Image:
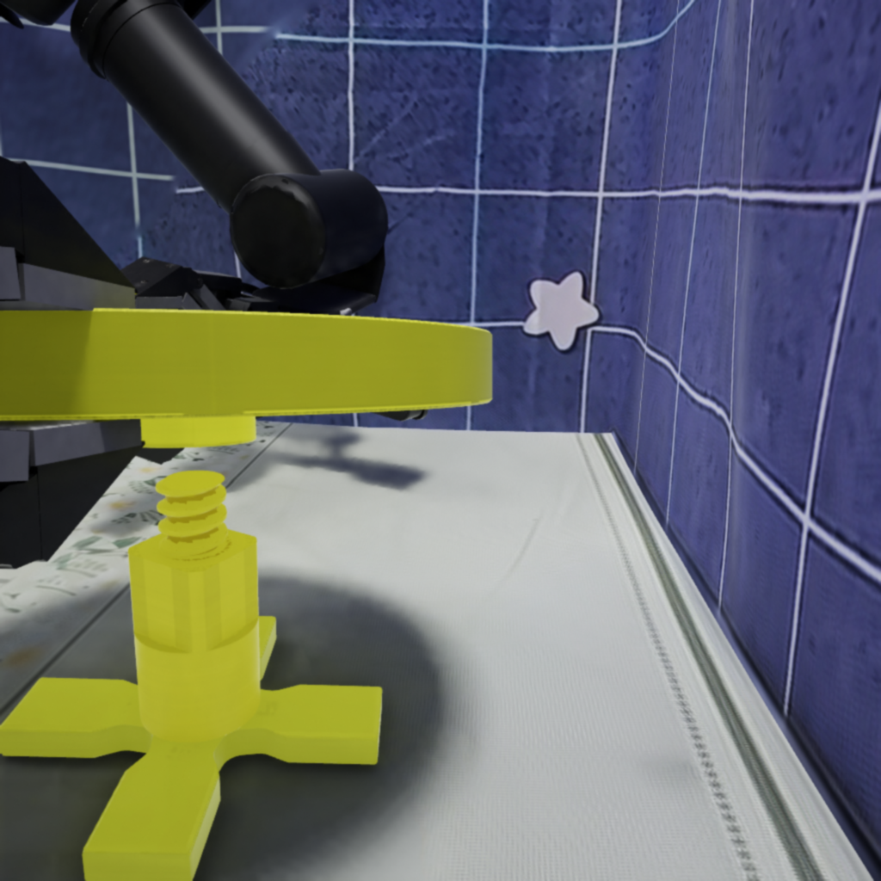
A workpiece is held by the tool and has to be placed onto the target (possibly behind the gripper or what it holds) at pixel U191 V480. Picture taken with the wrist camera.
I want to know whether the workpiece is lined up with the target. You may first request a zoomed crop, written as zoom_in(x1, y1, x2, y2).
zoom_in(60, 300, 290, 530)
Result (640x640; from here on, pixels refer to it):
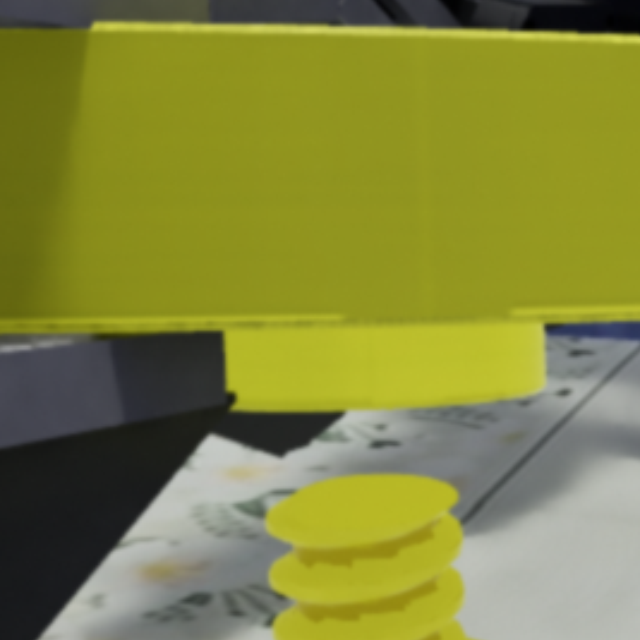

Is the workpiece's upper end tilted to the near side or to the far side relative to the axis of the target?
Far side

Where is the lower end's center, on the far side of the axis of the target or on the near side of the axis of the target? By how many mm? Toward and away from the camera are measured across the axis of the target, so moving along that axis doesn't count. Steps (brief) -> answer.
Lower end at (361, 394), target at (365, 501)
Gap along the axis ≈ 13.1 mm
Pushed straight on, it lands at (366, 501)
Its miss has a component of 0.3 px to the near side
Scale that way ≈ 2.85 px/mm
Offset = 0.3 / 2.85 = 0.1 mm
Final answer: 0.1 mm to the near side
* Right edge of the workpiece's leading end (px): (545, 388)
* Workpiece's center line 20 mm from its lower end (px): (355, 220)
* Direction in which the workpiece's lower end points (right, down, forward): [0.00, 1.00, 0.09]
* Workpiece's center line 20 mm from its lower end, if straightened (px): (353, 224)
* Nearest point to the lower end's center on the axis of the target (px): (360, 394)
